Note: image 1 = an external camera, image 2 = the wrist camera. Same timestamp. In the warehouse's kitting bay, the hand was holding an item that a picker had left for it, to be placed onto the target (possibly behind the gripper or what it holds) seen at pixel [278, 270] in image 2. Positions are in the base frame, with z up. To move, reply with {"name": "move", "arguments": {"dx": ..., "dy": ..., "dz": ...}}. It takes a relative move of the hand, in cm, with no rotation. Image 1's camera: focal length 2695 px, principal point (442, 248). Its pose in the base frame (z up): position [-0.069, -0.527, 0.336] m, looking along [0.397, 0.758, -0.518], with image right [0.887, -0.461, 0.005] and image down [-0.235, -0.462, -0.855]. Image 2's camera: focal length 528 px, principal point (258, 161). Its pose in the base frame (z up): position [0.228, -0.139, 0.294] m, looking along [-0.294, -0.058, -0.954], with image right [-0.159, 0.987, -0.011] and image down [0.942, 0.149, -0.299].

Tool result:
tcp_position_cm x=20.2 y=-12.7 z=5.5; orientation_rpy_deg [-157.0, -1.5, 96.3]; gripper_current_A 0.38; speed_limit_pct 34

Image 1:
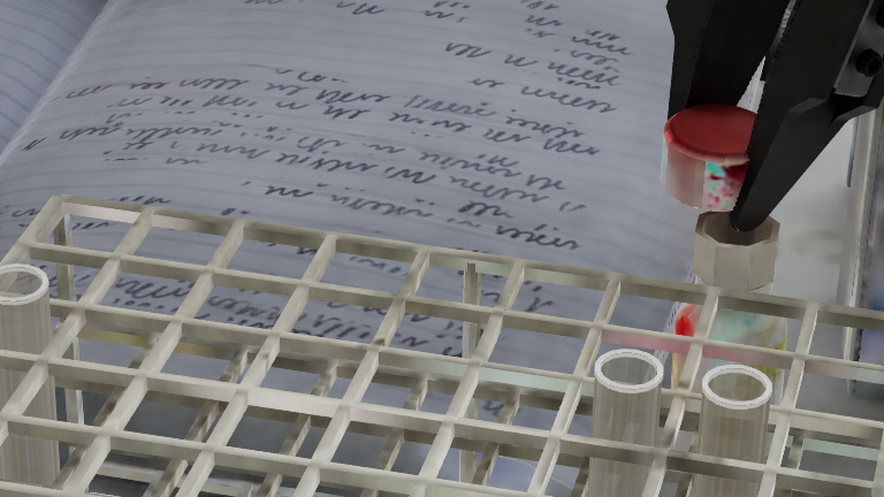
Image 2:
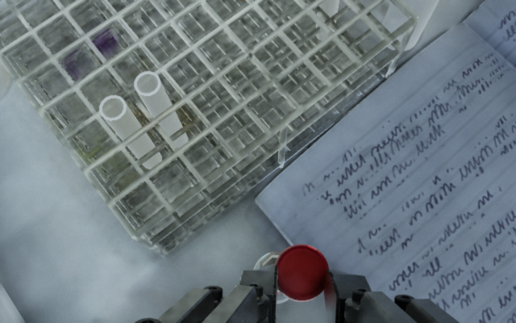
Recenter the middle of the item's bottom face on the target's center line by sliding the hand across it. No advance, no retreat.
{"name": "move", "arguments": {"dx": -0.1, "dy": -1.0, "dz": 0.0}}

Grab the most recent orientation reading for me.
[-157.0, -1.5, 96.3]
